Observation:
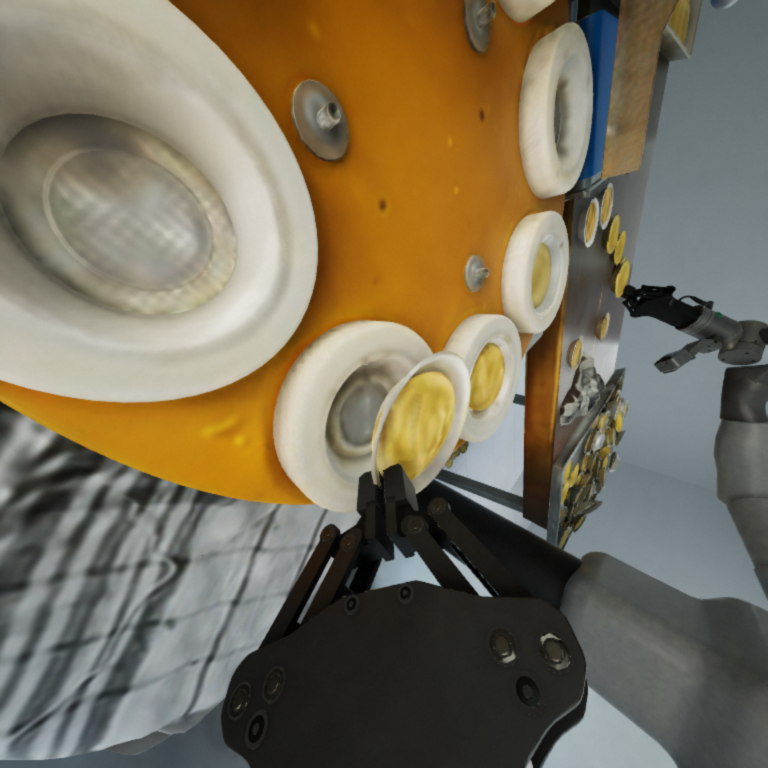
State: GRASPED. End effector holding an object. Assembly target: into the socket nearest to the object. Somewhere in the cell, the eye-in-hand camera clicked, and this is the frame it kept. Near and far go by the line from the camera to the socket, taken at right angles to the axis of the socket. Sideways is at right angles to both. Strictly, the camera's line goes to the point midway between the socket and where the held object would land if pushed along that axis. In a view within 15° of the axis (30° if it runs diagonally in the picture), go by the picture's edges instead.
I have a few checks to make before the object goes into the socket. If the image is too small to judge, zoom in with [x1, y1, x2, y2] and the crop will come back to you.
[210, 290, 510, 590]
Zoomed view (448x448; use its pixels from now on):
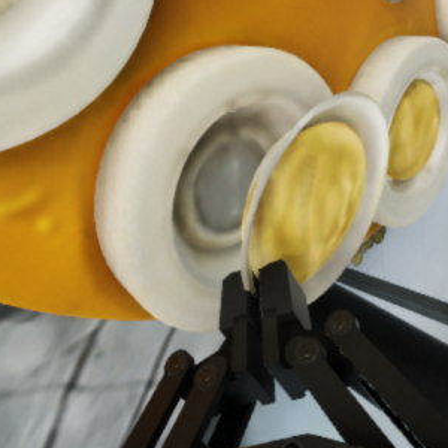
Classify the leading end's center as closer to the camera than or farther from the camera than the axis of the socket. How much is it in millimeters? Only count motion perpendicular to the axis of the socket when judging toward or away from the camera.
1.9 mm farther
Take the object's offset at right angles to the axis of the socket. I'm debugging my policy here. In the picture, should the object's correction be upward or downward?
Downward
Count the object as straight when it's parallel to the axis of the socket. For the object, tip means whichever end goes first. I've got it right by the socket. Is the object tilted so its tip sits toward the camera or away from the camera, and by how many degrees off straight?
Tip toward the camera, 5.8°
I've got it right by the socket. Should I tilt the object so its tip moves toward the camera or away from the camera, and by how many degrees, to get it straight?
Tip away from the camera, 5.8°
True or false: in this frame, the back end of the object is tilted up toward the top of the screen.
False
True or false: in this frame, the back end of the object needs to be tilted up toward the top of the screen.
True
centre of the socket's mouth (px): [257, 195]
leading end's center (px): [293, 190]
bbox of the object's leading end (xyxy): [241, 121, 336, 256]
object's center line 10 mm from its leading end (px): [316, 201]
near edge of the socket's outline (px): [183, 166]
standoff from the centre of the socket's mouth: 12.6 mm
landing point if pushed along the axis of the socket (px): [268, 180]
